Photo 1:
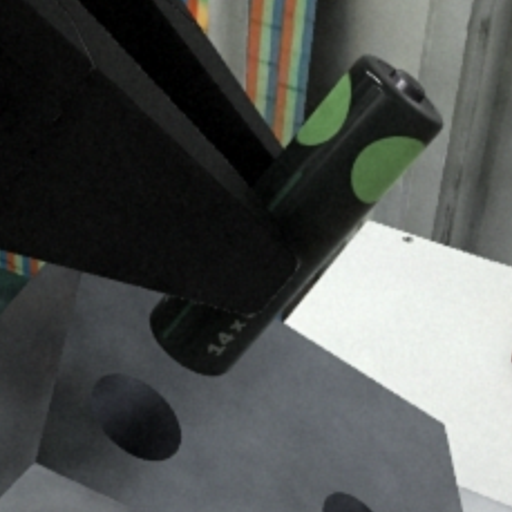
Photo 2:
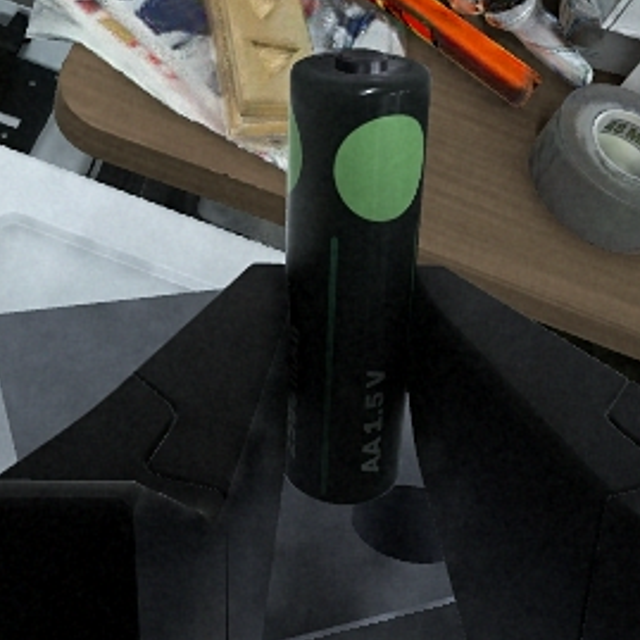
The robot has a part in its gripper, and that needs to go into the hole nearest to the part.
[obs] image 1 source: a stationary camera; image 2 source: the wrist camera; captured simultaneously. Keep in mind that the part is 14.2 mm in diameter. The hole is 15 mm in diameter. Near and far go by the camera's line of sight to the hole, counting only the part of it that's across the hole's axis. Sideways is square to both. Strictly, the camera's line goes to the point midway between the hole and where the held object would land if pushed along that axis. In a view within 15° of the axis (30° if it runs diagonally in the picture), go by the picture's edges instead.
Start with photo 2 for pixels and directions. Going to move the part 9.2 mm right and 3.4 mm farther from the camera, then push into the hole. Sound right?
No. Tilt the part's tail end 4.3° farther from the camera, pivoting on its leading end. Then make that move, and guide it straight in.
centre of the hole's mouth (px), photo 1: (137, 416)
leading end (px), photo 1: (188, 343)
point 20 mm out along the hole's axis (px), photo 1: (225, 329)
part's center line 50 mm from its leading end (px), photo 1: (408, 84)
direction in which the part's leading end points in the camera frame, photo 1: [-0.65, 0.68, 0.34]
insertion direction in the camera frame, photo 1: [-0.69, 0.62, 0.36]
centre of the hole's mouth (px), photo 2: (411, 521)
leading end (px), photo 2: (340, 468)
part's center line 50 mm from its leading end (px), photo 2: (360, 60)
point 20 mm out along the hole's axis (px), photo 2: (428, 378)
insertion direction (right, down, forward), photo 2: [-0.05, 0.95, 0.30]
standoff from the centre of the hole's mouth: 8.5 mm
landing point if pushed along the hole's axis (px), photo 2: (334, 527)
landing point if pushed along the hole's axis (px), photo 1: (154, 377)
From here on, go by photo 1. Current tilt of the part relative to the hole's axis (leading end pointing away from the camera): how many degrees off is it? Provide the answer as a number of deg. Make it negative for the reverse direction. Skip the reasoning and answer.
-2.1
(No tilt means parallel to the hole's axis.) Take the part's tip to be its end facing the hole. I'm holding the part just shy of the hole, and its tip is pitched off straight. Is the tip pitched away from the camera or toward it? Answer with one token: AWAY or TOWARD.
TOWARD
